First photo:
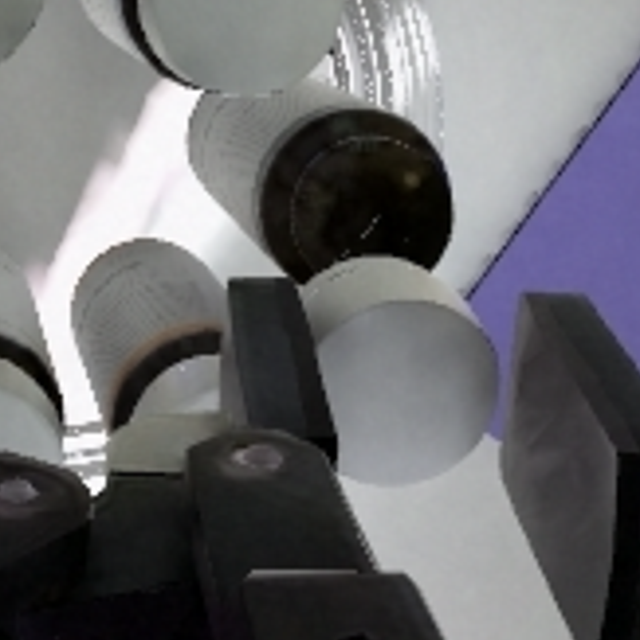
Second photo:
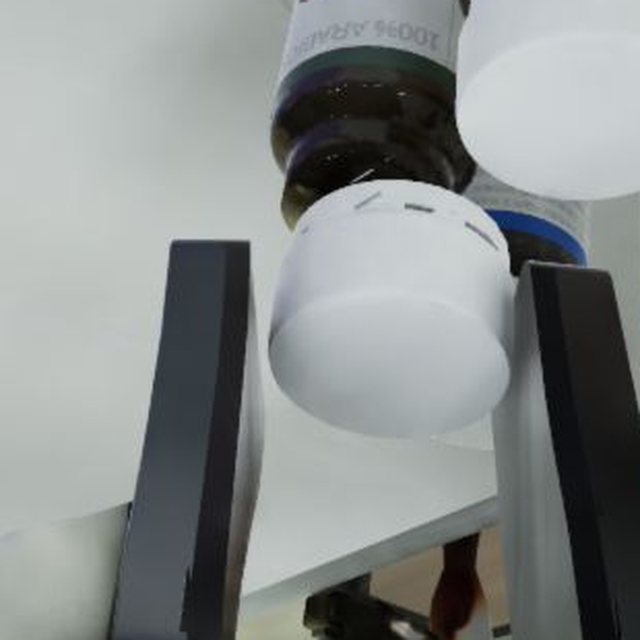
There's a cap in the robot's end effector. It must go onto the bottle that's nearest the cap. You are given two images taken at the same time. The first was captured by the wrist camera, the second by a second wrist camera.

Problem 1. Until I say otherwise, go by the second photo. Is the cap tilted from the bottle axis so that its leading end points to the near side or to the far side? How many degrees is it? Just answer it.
8° to the far side

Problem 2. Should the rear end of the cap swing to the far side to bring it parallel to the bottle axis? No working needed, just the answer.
yes

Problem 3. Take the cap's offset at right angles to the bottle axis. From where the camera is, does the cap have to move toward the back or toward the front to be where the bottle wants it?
back
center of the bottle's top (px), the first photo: (377, 220)
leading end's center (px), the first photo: (368, 343)
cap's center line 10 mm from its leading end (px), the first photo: (391, 381)
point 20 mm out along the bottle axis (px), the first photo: (429, 256)
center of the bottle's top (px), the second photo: (364, 217)
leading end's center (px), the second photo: (398, 257)
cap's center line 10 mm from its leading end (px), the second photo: (390, 340)
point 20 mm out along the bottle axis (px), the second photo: (340, 378)
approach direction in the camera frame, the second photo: [0.13, -0.82, 0.56]
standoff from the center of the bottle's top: 12.5 mm
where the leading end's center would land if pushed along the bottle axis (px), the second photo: (411, 155)
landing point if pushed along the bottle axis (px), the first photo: (340, 315)

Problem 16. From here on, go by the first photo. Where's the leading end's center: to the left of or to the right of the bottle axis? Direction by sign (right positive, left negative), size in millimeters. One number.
-4.2

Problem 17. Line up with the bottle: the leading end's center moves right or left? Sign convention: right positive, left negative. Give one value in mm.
4.2

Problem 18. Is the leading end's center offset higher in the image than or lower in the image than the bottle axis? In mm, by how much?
11.3 mm lower

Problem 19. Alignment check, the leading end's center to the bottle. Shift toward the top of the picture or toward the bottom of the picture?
up
